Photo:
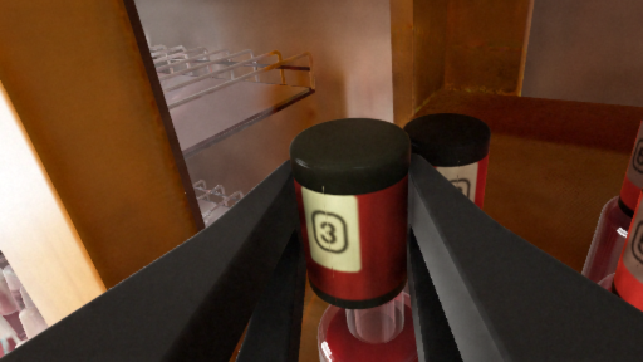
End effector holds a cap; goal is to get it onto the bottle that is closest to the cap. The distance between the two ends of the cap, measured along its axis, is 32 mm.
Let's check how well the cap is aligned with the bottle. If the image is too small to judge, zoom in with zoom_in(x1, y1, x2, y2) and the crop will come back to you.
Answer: zoom_in(210, 20, 510, 320)
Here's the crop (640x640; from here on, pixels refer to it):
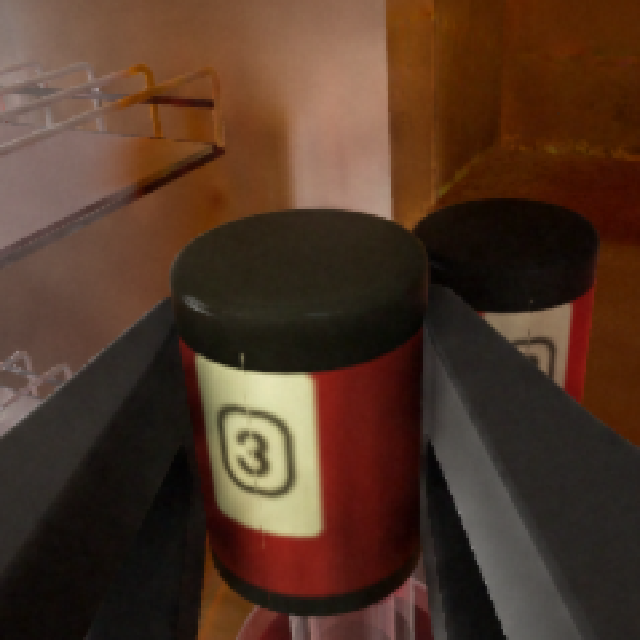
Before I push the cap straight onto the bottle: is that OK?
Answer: No. Shift the cap 3.2 mm right and 1.5 mm to the near side. Then slide it straight on.
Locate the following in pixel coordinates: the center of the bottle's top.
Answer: (348, 561)
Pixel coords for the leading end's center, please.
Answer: (315, 536)
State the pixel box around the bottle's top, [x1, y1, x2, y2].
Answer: [285, 518, 413, 610]
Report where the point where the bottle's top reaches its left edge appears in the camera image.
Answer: (283, 565)
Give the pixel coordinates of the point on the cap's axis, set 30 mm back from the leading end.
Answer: (297, 270)
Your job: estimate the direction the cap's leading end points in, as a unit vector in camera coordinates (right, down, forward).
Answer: [0.09, 0.87, 0.49]
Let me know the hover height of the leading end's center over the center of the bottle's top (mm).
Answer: 2.3 mm
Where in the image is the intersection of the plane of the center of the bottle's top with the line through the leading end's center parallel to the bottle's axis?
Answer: (316, 553)
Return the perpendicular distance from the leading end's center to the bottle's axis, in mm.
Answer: 3.5 mm
